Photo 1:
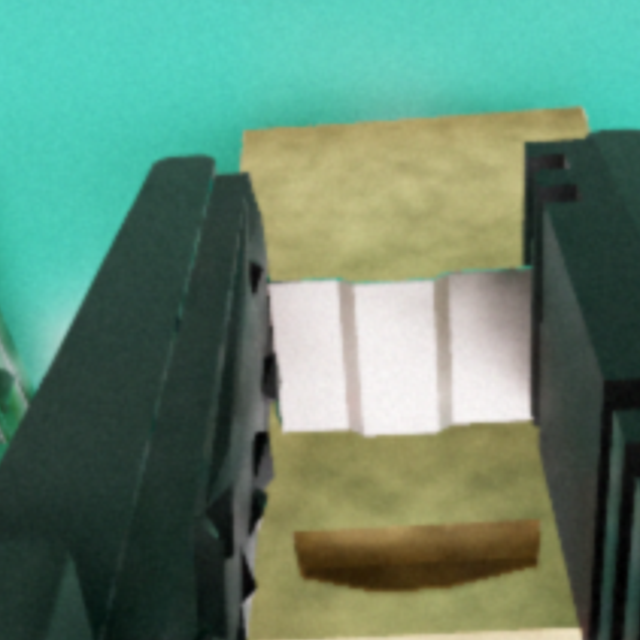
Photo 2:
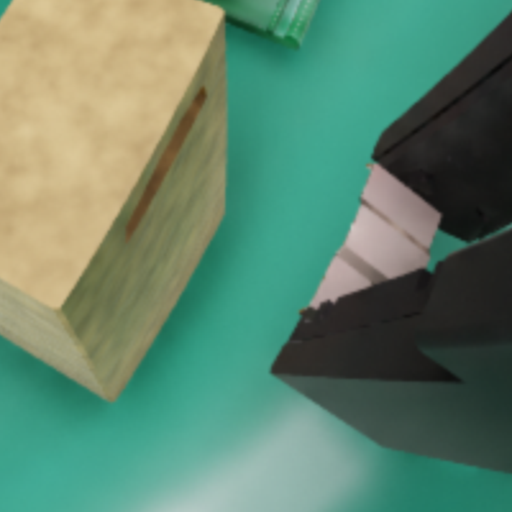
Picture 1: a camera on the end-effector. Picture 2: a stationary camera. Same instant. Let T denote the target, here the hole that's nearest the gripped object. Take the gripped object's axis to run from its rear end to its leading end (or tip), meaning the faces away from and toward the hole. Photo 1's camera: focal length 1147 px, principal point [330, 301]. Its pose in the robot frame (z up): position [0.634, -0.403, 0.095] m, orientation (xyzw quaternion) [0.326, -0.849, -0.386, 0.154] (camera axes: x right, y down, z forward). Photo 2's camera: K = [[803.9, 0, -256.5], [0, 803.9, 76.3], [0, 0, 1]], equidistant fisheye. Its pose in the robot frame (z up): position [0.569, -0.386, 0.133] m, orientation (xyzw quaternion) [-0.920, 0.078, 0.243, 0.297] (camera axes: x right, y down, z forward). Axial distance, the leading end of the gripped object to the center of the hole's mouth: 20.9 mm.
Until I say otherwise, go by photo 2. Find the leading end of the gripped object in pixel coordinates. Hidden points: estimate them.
[342, 233]
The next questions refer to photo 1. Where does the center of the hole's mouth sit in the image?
[417, 557]
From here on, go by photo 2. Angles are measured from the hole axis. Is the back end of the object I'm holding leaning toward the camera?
No.
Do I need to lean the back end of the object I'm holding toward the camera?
Yes.
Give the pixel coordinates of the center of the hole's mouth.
[168, 158]
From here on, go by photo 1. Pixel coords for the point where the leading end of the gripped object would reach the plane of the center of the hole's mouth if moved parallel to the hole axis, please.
[420, 576]
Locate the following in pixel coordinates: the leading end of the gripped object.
[412, 421]
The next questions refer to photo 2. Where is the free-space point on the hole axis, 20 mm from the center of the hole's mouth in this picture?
[332, 235]
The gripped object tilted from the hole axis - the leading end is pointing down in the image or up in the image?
Up
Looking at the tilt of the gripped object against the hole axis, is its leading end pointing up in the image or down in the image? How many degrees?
9° up
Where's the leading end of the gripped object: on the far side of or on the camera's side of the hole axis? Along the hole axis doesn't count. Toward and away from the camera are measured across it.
Camera's side
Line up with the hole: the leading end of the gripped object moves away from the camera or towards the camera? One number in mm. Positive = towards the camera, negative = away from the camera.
-1.6
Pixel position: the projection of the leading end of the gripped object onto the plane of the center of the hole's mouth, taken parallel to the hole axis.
[166, 152]
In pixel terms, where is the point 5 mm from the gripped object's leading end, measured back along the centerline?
[376, 259]
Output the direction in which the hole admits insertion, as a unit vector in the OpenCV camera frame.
[-0.64, -0.34, 0.69]
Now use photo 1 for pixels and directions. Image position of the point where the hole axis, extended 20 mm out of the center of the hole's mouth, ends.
[410, 407]
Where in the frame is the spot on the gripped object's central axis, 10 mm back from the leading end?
[405, 275]
